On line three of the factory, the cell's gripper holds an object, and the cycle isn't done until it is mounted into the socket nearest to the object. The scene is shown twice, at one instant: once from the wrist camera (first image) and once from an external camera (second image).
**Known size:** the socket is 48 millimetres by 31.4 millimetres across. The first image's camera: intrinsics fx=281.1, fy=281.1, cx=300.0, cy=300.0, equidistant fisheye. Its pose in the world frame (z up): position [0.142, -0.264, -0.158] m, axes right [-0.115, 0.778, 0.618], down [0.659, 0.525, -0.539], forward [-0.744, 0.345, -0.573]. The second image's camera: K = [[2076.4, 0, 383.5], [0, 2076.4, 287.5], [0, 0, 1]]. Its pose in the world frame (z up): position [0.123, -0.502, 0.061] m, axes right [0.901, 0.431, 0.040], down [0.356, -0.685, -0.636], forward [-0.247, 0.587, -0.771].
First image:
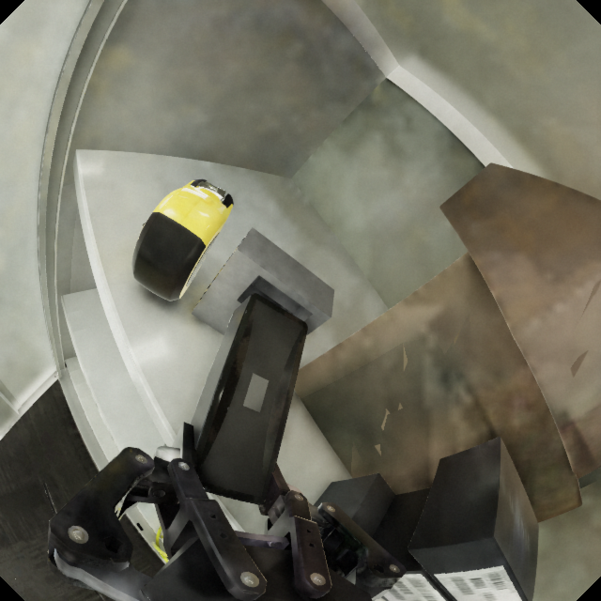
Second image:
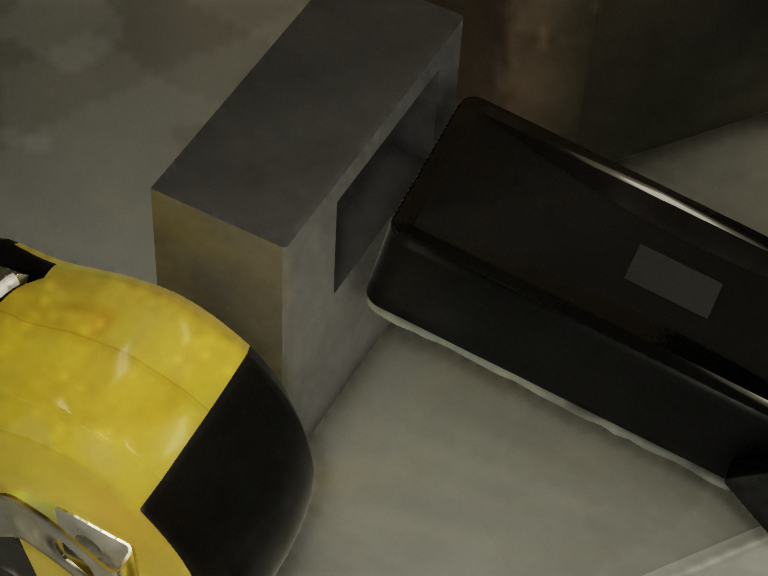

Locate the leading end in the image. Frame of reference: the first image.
(270, 316)

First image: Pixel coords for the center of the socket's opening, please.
(274, 307)

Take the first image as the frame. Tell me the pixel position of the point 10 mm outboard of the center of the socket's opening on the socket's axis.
(270, 316)

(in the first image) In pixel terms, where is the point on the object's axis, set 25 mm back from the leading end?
(261, 345)

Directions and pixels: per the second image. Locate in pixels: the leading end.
(411, 197)

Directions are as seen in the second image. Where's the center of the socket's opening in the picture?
(386, 181)

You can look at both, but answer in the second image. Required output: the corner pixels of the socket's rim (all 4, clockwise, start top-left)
(439, 68), (431, 161), (333, 294), (336, 202)

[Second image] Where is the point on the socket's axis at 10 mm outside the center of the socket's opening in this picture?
(425, 197)

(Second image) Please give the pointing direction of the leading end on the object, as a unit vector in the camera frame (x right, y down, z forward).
[-0.89, -0.44, 0.08]

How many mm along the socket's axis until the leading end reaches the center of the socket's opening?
5.9 mm

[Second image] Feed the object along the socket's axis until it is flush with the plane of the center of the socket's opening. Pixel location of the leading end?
(388, 187)

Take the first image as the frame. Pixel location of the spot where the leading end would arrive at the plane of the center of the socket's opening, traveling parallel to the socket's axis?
(272, 310)

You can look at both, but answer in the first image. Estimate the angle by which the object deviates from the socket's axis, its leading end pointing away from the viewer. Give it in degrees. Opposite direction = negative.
-12

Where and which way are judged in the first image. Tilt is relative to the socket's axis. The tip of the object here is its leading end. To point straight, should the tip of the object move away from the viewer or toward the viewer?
away

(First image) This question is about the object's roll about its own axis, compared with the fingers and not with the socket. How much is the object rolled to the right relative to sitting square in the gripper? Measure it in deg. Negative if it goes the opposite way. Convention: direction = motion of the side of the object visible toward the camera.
+1

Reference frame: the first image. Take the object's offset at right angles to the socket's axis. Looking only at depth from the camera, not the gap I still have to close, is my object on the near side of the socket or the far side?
It's on the far side.
